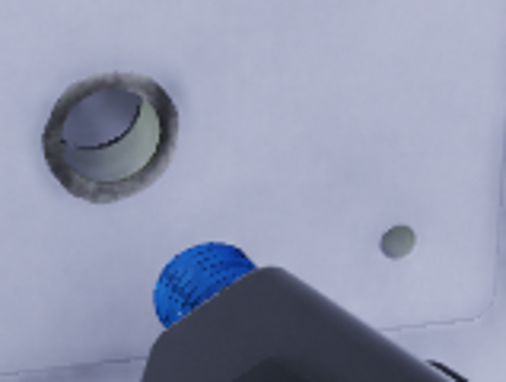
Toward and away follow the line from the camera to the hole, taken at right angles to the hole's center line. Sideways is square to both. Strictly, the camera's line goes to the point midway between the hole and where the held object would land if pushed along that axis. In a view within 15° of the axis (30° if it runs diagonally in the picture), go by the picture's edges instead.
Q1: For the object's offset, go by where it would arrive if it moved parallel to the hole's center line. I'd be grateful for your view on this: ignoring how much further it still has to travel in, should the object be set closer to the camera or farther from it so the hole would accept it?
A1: farther
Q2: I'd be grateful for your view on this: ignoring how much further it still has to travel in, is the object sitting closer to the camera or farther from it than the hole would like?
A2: closer
